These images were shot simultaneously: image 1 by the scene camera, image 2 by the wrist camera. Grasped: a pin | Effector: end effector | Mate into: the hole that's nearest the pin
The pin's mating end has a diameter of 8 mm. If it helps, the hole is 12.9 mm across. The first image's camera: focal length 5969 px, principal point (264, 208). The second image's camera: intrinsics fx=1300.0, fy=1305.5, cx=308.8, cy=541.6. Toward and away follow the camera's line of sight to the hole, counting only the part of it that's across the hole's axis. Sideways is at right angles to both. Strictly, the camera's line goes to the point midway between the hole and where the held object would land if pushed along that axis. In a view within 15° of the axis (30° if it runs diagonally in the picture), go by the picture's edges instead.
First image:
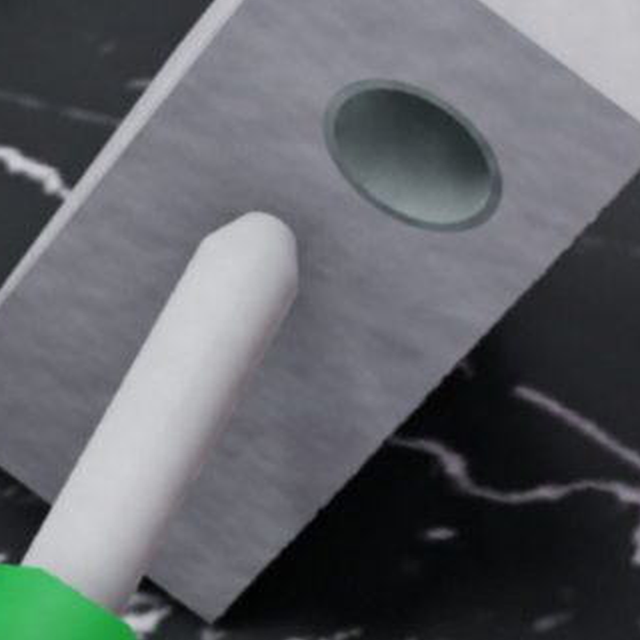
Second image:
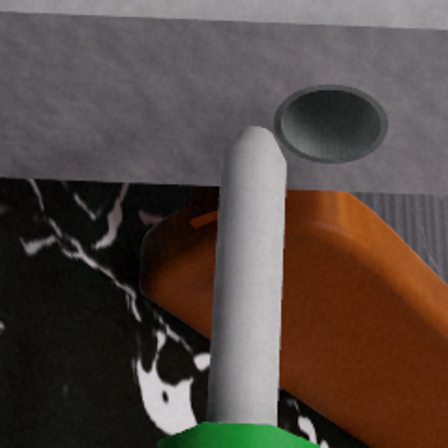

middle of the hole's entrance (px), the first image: (412, 156)
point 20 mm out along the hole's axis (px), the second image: (326, 254)
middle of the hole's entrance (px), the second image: (330, 125)
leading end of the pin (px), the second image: (255, 136)
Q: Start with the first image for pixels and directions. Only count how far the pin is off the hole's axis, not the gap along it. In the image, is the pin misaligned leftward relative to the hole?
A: Yes
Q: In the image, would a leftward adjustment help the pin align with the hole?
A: No
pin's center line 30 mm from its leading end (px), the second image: (244, 355)
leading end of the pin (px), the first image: (268, 232)
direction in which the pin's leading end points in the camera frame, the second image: [0.03, -0.95, 0.33]
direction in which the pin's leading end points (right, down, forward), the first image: [0.38, -0.68, 0.62]
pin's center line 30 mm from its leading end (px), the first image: (108, 521)
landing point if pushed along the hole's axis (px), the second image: (257, 95)
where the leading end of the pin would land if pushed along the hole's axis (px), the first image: (307, 177)
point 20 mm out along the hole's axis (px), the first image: (291, 334)
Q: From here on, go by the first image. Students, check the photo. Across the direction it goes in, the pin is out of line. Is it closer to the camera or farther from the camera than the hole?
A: Farther
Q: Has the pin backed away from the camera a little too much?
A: Yes
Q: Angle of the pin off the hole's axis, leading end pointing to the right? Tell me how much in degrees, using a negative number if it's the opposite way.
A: -5
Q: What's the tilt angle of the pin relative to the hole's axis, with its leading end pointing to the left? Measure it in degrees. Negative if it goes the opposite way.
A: 5
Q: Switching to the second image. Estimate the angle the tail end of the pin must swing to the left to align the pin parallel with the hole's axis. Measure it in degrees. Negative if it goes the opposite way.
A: 1
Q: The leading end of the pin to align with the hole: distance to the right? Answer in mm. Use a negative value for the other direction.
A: 9.5
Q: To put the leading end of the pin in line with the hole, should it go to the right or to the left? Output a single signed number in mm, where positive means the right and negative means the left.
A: 9.5
